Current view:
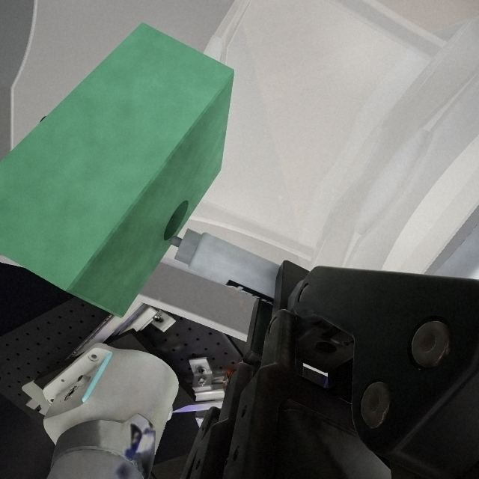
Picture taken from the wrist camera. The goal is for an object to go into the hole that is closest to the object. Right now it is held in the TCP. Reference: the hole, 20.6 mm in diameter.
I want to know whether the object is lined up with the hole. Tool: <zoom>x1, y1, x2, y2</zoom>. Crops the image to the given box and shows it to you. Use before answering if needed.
<zoom>90, 140, 340, 390</zoom>
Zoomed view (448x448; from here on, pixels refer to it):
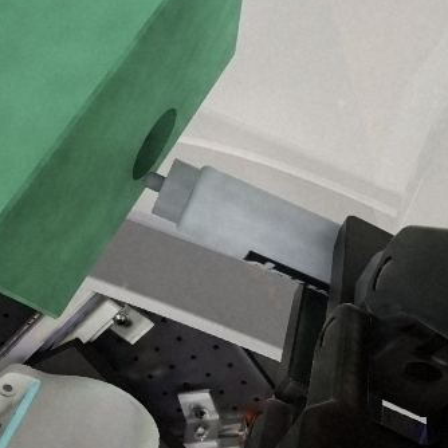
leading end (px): [143, 177]
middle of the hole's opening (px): [155, 144]
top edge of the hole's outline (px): [175, 108]
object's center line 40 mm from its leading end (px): [295, 243]
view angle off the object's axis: 87°
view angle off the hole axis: 76°
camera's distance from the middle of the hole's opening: 14.6 cm
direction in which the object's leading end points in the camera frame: [-0.90, -0.41, -0.14]
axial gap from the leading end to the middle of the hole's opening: 3.6 mm
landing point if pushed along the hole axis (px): [130, 169]
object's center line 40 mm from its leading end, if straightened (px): [292, 259]

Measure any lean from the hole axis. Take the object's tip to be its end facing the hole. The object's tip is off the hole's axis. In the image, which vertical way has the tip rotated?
Down

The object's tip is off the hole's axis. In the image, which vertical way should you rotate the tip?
Up

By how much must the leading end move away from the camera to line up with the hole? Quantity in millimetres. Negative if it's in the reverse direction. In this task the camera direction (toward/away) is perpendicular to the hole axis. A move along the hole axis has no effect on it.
8.0

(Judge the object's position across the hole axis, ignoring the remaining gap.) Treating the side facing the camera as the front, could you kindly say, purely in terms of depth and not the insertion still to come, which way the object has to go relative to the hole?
Toward the back

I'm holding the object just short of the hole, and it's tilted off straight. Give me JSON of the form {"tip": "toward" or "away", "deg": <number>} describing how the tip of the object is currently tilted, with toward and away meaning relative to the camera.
{"tip": "toward", "deg": 11}
